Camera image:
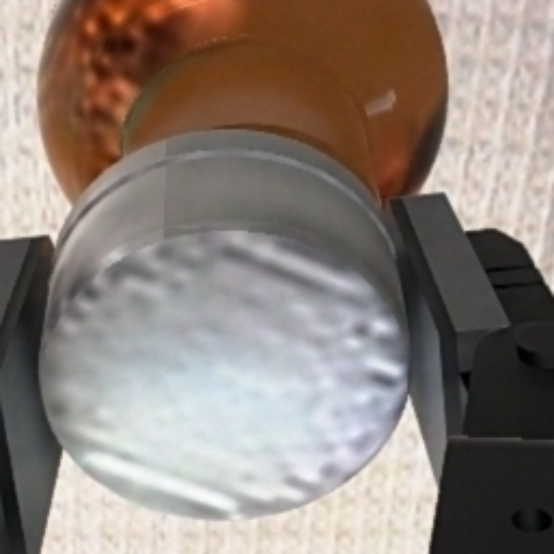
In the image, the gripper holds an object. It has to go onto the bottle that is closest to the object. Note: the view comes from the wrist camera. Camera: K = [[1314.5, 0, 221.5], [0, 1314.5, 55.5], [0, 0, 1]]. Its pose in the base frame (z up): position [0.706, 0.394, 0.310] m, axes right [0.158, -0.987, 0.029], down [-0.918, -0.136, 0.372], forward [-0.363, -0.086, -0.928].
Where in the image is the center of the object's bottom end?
(225,279)
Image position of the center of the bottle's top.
(248,250)
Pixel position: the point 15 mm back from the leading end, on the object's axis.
(229,361)
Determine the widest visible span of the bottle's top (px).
280 px
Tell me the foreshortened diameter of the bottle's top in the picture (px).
243 px
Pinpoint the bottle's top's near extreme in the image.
(239,122)
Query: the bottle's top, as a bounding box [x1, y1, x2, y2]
[108, 123, 387, 366]
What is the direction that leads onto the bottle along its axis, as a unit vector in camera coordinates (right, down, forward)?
[-0.03, -0.37, 0.93]
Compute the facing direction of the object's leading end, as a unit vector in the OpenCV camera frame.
[-0.03, -0.43, 0.90]
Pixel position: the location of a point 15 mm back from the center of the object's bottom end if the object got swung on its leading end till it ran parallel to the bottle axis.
(229,353)
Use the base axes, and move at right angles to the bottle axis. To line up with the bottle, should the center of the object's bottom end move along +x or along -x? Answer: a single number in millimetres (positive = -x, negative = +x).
-0.8
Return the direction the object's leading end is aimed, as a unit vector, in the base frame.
[0.07, 0.01, -1.00]
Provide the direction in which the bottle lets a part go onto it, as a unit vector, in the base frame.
[0.00, 0.00, -1.00]
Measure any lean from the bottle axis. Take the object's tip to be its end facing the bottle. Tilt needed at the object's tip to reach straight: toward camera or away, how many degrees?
Away, 4°
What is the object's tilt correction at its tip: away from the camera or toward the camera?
The tip needs 4° away from the camera.
